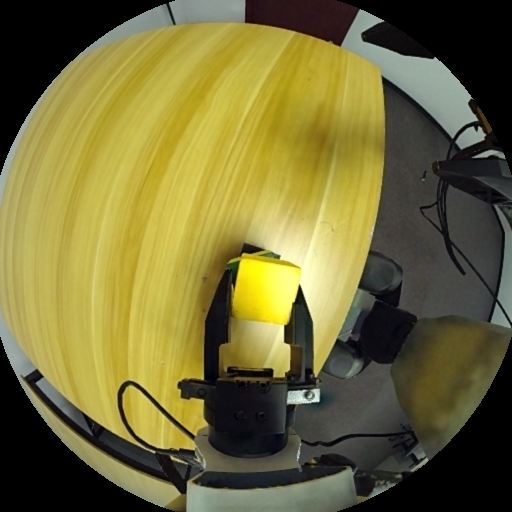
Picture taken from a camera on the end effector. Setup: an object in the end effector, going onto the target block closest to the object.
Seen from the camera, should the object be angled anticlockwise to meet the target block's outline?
Yes

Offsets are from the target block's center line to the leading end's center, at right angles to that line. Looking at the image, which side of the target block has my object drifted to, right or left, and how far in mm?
Right, 4.2 mm

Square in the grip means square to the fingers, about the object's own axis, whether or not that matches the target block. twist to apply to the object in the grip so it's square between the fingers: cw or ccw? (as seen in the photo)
ccw
